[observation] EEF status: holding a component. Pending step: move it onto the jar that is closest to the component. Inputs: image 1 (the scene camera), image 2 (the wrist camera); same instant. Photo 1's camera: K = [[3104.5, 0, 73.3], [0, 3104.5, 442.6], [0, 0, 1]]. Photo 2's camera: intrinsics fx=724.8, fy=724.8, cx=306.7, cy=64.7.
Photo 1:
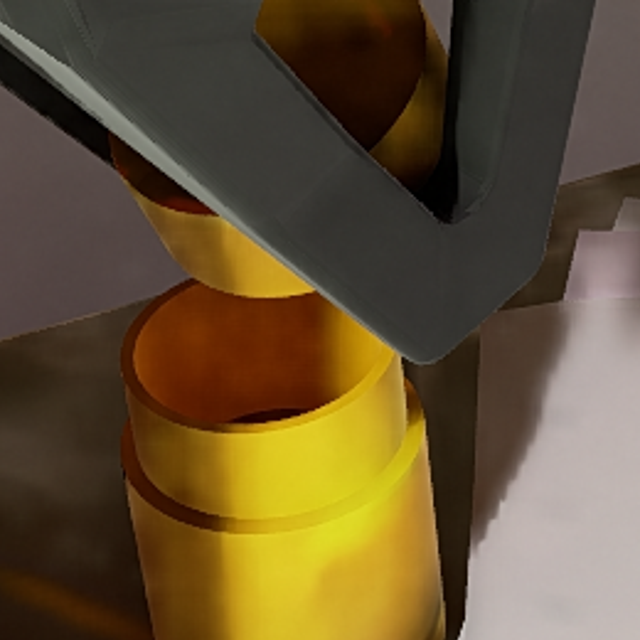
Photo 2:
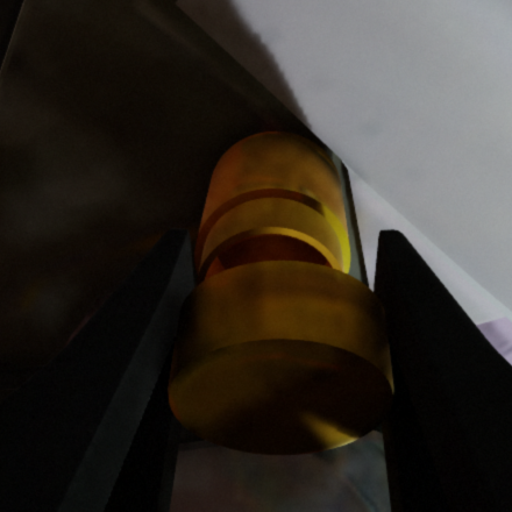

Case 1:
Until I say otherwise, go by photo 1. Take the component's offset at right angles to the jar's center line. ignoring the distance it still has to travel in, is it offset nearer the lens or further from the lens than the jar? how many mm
further from the lens, 2.2 mm
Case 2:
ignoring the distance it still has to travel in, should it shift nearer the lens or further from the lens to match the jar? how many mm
nearer the lens, 2.2 mm
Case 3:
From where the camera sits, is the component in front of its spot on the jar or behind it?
behind
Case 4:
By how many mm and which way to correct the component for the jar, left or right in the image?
6.6 mm left
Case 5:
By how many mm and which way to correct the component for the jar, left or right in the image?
6.6 mm left
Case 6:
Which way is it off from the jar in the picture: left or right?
Right
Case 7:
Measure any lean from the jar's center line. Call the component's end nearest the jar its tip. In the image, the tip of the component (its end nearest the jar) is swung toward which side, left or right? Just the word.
right
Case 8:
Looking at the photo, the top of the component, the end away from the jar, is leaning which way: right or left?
left
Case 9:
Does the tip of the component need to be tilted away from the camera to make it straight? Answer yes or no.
no
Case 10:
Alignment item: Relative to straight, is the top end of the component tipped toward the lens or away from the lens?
The top end is tipped 11.5° toward the lens.
